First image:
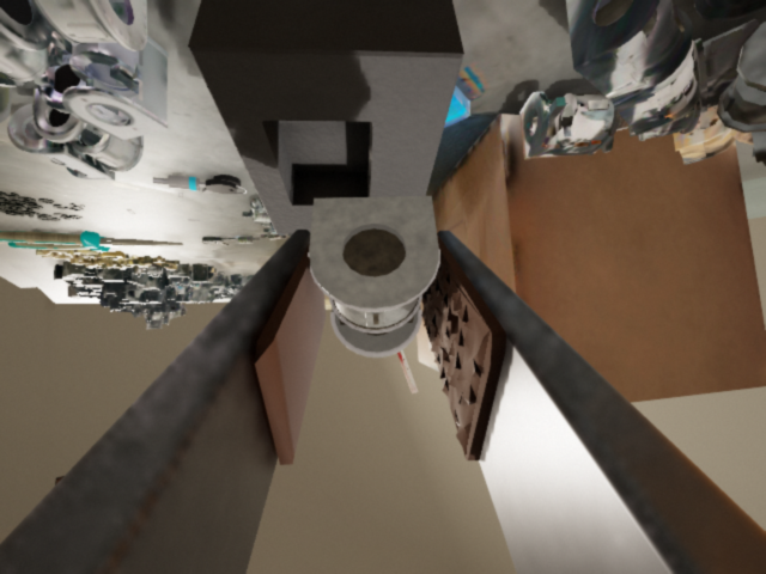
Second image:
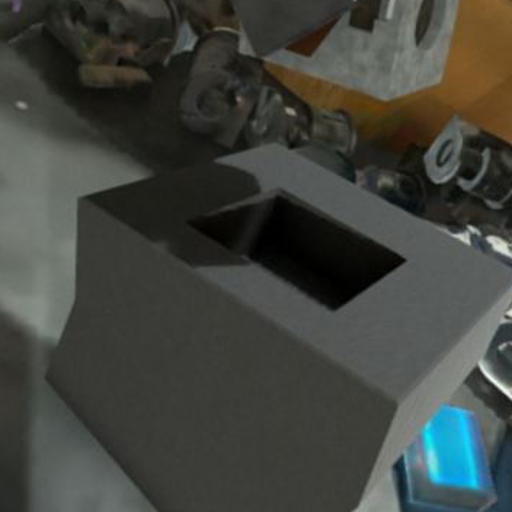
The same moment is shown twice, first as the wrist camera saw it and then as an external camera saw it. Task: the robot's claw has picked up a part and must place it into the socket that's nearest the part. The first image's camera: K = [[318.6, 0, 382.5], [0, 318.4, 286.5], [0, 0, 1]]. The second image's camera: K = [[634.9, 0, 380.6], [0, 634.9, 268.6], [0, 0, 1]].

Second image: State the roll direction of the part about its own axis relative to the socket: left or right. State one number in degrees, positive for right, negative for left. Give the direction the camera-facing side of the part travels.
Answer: 3
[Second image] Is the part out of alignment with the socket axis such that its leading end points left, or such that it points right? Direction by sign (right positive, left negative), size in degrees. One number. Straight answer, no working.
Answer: 5
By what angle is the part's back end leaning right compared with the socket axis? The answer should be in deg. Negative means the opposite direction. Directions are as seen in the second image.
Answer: -5
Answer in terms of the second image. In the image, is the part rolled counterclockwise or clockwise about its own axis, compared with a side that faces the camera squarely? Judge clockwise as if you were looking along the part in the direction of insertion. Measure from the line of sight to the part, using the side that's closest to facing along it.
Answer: Clockwise
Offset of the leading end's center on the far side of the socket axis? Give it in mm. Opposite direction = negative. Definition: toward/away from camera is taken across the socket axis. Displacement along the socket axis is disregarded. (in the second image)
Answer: 18.6
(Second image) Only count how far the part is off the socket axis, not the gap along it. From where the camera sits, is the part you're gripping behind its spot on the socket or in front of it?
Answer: Behind
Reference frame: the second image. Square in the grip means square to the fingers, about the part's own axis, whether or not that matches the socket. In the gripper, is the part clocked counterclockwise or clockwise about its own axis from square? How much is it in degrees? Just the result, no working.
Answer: 2° counterclockwise
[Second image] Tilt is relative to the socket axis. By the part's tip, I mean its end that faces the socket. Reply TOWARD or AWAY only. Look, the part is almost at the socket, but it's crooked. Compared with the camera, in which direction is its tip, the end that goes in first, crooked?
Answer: TOWARD
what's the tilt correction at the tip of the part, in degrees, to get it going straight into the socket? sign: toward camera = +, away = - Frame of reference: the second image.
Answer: -2°
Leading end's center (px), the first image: (374,242)
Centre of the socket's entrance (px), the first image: (325,169)
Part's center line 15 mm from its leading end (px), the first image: (375,288)
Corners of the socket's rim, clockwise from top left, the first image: (261,120), (372,121), (370,204), (290,205)
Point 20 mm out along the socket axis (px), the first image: (324,216)
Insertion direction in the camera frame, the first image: [-0.05, -0.92, 0.38]
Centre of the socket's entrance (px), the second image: (301,241)
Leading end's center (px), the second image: (343,68)
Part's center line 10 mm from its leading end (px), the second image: (350,21)
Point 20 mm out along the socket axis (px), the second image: (320,162)
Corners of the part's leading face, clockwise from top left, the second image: (238,52), (310,41), (441,82), (385,101)
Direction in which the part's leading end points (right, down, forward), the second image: [-0.18, 0.85, 0.50]
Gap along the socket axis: 35.6 mm
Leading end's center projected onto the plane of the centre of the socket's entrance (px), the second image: (310,205)
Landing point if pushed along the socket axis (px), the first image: (370,149)
